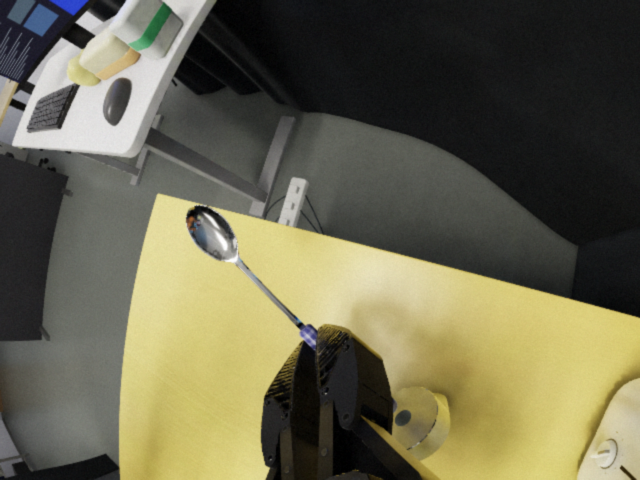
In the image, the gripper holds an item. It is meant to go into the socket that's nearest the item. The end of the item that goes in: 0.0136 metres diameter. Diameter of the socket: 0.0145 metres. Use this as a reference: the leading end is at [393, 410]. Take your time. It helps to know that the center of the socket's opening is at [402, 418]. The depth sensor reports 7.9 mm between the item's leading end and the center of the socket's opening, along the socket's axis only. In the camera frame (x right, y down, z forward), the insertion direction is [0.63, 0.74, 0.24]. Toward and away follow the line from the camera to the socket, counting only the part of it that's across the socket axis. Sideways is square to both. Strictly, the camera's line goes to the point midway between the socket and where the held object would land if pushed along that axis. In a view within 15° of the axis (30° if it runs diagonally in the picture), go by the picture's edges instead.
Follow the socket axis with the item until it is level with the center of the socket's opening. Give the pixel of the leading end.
[398, 414]
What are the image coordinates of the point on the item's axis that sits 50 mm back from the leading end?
[351, 373]
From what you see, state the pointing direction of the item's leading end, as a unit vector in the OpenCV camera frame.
[0.68, 0.73, 0.09]
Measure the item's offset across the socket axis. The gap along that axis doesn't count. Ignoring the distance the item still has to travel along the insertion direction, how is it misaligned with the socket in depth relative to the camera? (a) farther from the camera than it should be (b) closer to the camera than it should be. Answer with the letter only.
a
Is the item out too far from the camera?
Yes
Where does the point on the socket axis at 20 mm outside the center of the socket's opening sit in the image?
[389, 406]
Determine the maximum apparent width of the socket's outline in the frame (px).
19 px
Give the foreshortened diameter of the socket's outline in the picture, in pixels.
14 px
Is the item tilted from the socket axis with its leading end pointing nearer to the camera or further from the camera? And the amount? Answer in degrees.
Nearer, 9 degrees
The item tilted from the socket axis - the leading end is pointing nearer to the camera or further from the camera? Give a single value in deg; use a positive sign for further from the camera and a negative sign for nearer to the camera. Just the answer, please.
-9
